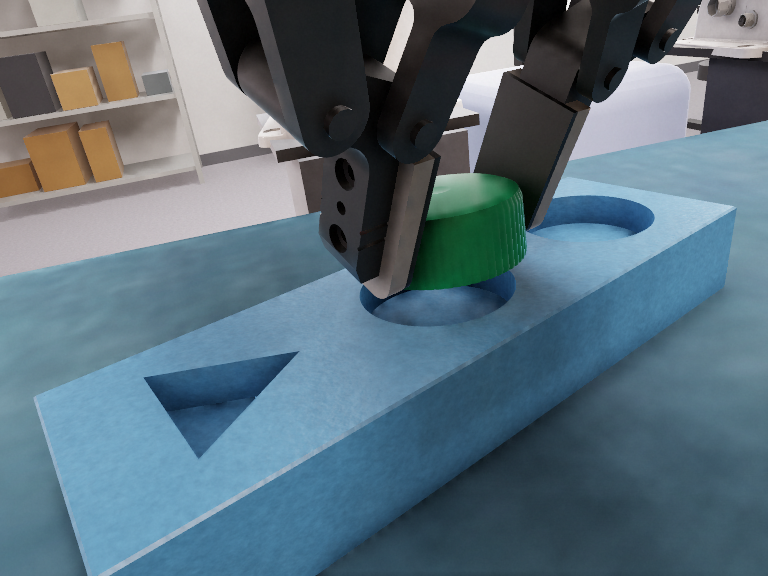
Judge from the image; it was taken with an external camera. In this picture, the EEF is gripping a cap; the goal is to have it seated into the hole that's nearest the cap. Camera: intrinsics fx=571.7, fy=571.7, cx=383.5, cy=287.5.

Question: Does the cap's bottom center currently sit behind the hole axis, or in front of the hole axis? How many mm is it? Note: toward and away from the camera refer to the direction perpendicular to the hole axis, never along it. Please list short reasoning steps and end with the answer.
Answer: Bottom at (444, 256), hole at (436, 286)
Gap along the axis ≈ 10.0 mm
Pushed straight in, it lands at (447, 290)
Its miss has a component of 5.3 px toward the viewer
Scale that way ≈ 1.68 px/mm
Offset = 5.3 / 1.68 = 3.2 mm
=> 3.2 mm in front
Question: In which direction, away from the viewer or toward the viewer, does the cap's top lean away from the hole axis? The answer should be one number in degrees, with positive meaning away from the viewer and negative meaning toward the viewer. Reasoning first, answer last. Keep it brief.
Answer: If it were straight, the cap would be seen about 66° from end-on
It's seen about 69° from end-on
Its top leans 69 - 66 = 3° away from the viewer, so its bottom points toward the viewer
=> +3
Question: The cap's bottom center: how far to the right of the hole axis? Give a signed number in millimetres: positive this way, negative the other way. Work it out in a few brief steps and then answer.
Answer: Bottom at (444, 256), hole at (436, 286)
Gap along the axis ≈ 10.0 mm
Pushed straight in, it lands at (447, 290)
Its miss has a component of 10.5 px to the right
Scale that way ≈ 3.7 px/mm
Offset = 10.5 / 3.7 = 2.8 mm
=> +2.8
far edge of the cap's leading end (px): (442, 231)
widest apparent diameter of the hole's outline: 157 px
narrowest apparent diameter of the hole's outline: 71 px
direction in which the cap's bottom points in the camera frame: [0.16, 0.91, 0.39]
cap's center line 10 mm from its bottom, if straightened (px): (441, 220)
